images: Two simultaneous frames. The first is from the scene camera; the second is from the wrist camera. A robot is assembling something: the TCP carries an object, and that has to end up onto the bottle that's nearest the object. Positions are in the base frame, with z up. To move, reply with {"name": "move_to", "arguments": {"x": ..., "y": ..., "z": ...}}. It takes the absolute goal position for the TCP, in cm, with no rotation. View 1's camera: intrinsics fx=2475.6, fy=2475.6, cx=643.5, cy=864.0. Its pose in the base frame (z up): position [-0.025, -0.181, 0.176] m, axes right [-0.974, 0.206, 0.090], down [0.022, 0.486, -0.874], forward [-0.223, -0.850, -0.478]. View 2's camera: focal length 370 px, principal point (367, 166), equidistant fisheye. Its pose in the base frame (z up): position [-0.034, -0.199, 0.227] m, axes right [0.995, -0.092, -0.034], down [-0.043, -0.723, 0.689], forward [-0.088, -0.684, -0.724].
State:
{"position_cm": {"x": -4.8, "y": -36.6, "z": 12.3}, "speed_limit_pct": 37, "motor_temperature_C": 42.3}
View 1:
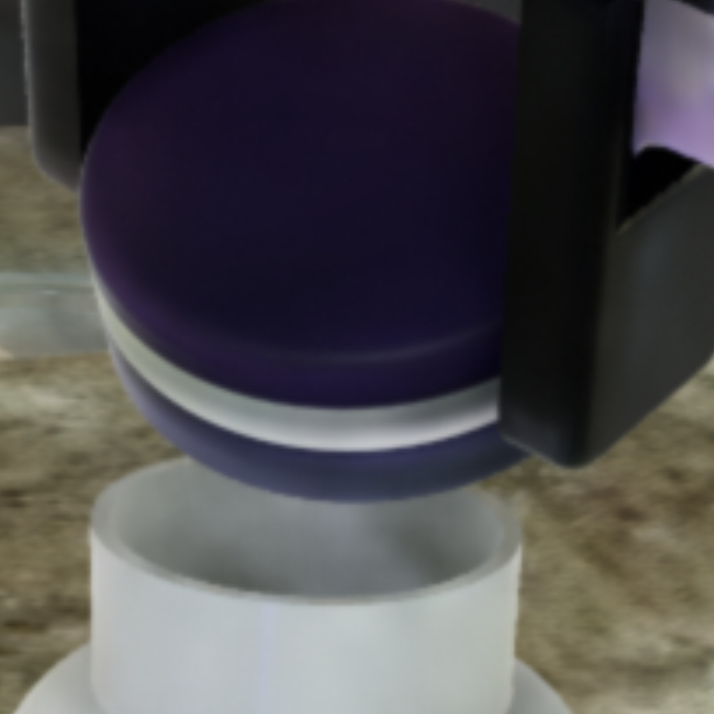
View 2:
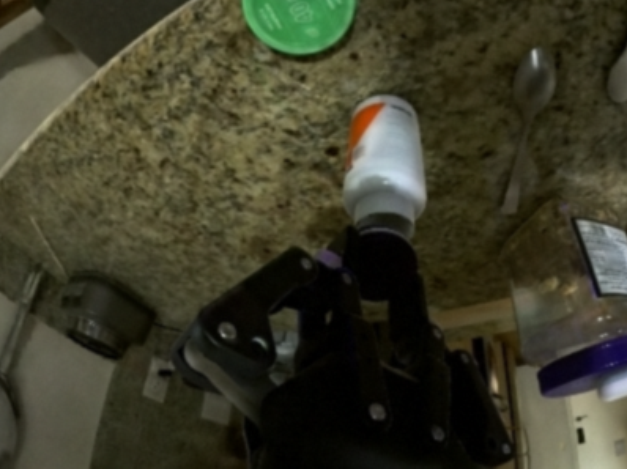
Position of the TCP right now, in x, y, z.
{"x": -4.8, "y": -36.6, "z": 12.3}
